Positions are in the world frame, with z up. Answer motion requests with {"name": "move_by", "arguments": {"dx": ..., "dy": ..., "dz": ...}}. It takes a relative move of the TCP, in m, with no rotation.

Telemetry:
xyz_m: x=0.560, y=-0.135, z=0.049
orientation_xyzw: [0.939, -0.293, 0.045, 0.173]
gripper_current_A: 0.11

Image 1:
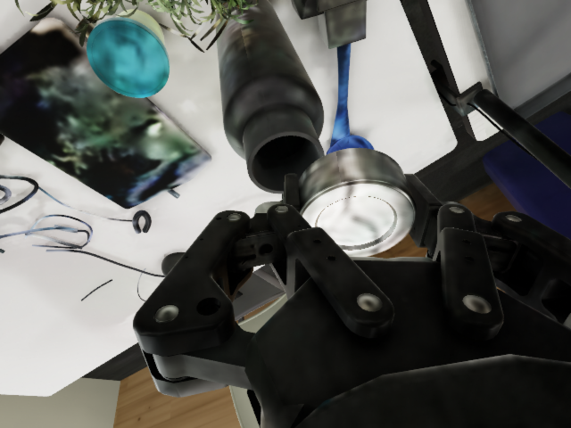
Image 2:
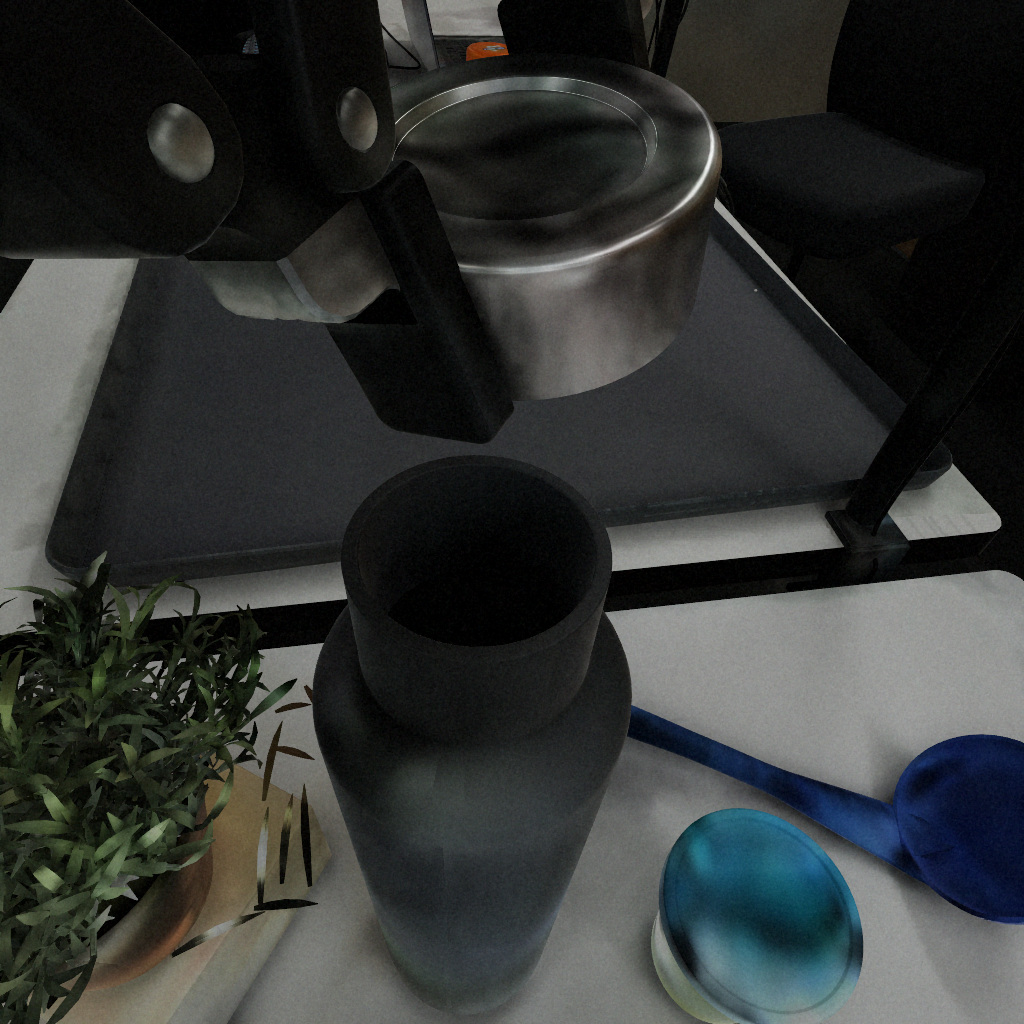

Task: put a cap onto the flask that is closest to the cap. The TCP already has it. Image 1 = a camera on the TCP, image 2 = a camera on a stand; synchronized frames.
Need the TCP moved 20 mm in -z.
{"name": "move_by", "arguments": {"dx": 0.000, "dy": 0.000, "dz": -0.020}}
